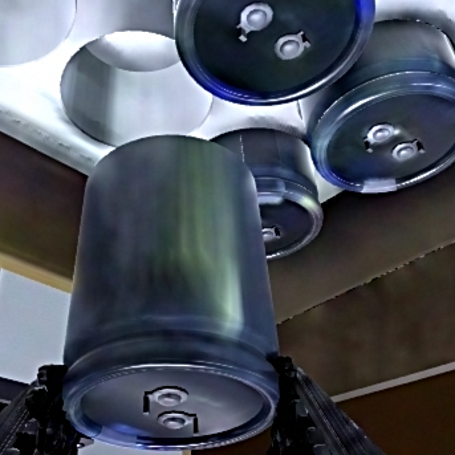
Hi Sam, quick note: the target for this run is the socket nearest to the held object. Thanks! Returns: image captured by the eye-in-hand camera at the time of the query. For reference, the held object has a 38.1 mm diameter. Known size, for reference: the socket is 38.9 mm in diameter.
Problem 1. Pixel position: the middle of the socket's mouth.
(136, 97)
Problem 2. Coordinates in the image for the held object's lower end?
(170, 195)
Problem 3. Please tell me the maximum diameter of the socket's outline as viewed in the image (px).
154 px
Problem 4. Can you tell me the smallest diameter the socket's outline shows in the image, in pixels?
116 px
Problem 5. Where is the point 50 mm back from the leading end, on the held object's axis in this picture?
(171, 414)
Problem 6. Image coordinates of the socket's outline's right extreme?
(212, 99)
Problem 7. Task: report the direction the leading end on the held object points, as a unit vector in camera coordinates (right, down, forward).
[-0.01, -0.76, 0.65]
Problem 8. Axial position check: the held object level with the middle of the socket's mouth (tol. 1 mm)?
no
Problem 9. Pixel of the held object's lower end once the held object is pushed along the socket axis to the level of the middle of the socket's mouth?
(169, 97)
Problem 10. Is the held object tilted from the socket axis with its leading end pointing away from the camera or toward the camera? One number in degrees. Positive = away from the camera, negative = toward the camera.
5
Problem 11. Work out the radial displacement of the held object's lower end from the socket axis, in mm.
8.5 mm
